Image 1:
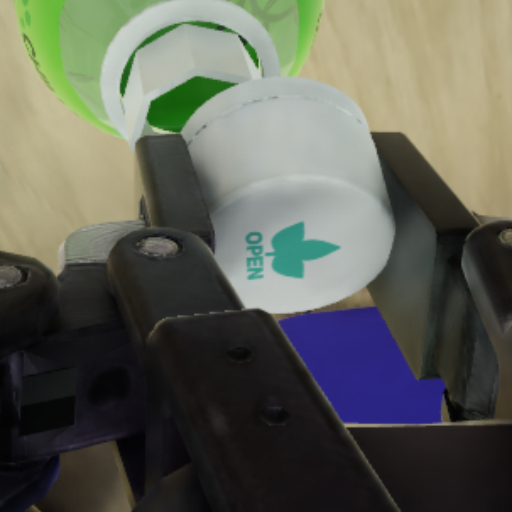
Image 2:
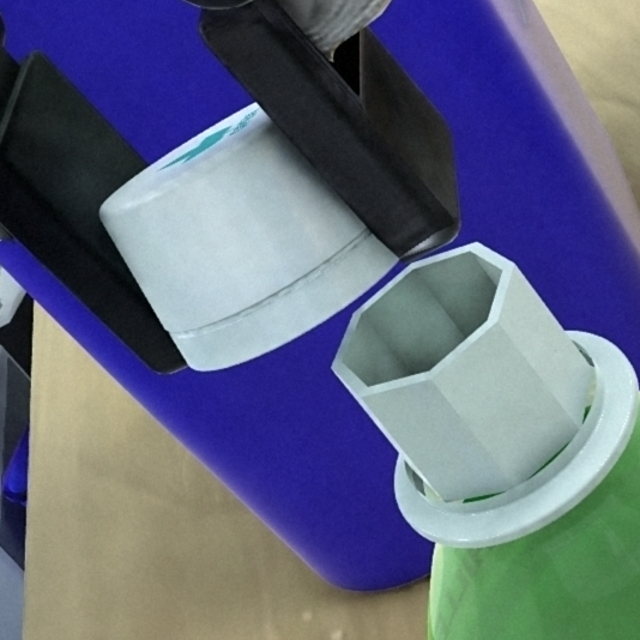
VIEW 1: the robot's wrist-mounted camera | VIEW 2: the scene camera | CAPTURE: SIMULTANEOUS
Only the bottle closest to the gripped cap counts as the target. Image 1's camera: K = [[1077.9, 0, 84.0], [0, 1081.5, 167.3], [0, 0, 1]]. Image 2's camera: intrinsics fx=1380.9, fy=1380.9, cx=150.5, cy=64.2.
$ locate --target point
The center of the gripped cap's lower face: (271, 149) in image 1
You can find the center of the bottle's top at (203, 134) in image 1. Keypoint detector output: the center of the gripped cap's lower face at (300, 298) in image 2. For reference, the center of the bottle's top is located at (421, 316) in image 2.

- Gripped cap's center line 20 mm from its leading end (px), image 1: (290, 248)
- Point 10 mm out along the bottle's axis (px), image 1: (211, 166)
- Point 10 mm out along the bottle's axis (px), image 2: (372, 253)
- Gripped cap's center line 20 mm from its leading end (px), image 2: (209, 148)
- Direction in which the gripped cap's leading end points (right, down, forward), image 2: [0.52, 0.85, 0.03]
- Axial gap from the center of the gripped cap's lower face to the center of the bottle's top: 11 mm
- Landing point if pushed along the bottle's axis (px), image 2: (352, 363)
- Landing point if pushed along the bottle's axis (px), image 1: (260, 116)
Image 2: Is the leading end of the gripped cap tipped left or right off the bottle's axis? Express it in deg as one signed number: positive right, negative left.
-7
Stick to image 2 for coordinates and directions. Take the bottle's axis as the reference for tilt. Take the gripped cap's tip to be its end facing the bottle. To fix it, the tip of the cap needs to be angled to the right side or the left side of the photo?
It needs to be angled to the right side.
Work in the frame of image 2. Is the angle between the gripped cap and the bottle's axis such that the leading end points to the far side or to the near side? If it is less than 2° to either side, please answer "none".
Near side
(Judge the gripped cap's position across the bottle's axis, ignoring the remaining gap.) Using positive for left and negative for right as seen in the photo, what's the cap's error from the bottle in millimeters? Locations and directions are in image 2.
+10 mm
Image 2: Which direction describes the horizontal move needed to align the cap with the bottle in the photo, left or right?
Right
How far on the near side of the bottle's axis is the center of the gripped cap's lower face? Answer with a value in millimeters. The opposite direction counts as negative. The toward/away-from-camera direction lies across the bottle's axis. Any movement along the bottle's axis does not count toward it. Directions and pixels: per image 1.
0
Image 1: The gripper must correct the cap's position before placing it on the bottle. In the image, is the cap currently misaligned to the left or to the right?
To the right
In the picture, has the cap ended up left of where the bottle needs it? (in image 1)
No
